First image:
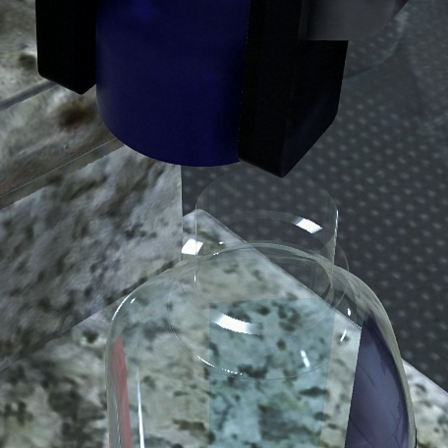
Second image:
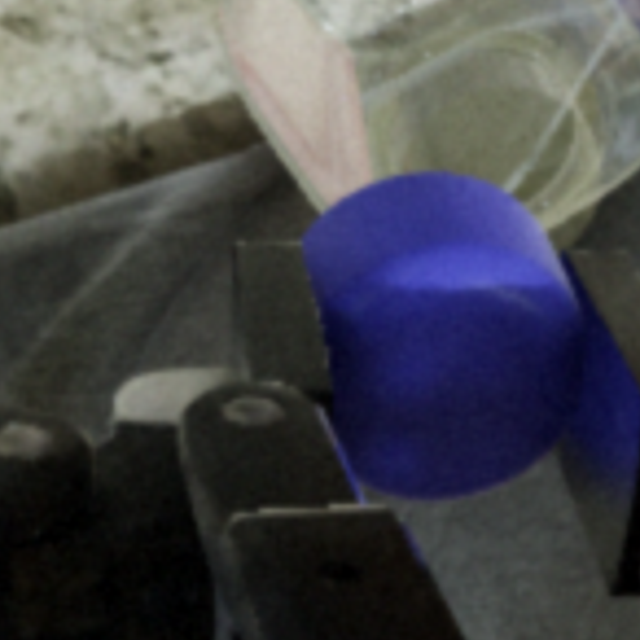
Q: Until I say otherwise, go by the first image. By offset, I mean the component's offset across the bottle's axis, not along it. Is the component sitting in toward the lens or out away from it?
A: out

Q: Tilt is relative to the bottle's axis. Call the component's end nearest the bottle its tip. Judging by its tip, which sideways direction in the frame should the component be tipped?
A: Right

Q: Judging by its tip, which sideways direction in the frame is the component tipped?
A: Left

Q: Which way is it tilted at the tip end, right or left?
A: left

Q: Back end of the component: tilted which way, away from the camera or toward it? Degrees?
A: Toward the camera, 3°

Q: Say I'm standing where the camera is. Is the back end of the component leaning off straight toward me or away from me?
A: Toward

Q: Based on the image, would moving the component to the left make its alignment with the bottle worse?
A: Yes

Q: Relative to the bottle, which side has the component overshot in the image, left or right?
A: Left

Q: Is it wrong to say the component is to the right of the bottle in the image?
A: Yes
